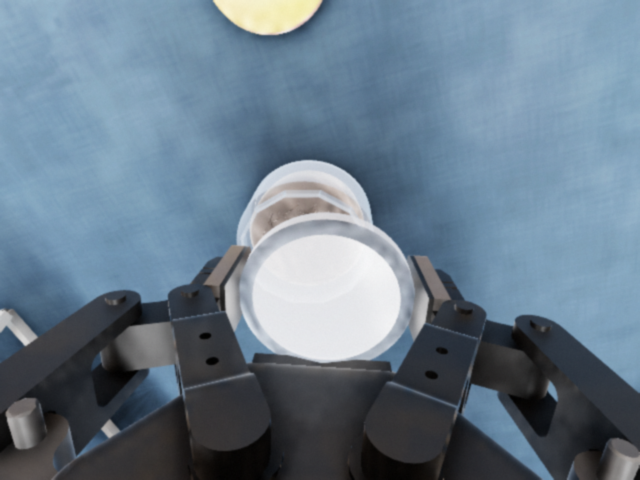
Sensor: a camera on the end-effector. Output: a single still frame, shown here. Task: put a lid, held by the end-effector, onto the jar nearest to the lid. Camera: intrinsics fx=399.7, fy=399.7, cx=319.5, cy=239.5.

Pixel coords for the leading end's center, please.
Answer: (326, 291)
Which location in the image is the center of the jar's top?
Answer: (304, 252)
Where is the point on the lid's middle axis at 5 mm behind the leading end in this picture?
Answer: (326, 298)
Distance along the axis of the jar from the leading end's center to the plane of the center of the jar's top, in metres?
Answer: 0.0264 m
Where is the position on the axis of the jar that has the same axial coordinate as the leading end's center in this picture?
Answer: (298, 289)
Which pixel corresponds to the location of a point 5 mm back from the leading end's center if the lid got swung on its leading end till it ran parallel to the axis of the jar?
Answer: (326, 299)
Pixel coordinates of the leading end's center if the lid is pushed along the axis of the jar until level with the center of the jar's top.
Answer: (328, 254)
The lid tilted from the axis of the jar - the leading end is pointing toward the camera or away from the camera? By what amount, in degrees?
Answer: Away, 4°
